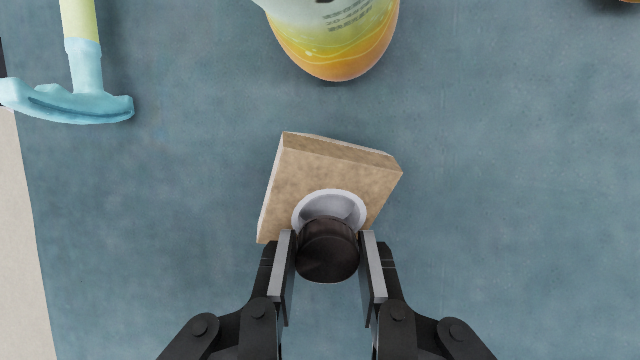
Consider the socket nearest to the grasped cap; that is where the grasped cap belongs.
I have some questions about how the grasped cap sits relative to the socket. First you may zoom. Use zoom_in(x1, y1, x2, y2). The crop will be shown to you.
zoom_in(260, 180, 410, 330)
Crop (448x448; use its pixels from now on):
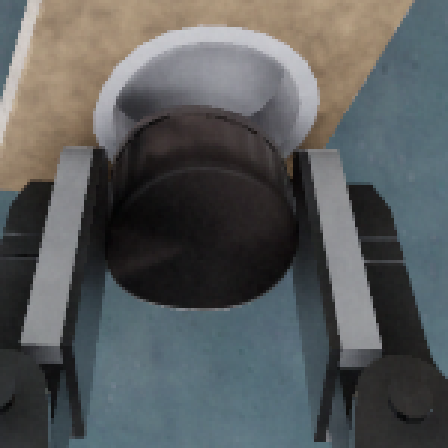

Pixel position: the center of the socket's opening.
(205, 115)

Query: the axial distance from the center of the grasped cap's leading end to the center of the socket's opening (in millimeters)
5 mm

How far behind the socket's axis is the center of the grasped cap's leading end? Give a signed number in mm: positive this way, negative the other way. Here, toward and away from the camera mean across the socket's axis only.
+10

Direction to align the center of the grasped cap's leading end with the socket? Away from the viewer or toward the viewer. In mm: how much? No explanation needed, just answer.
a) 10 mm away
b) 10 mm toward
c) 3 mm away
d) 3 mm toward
b

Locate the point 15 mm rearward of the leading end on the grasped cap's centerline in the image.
(198, 238)

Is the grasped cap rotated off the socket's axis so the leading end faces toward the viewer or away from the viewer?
away

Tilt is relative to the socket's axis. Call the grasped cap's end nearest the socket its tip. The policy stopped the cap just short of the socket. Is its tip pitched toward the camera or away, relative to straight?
Its tip is pitched away from the camera.

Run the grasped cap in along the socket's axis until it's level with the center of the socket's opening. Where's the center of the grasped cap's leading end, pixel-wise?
(192, 159)

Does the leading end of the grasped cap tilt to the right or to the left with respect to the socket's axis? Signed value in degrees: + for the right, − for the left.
+5

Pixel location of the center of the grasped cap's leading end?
(196, 180)
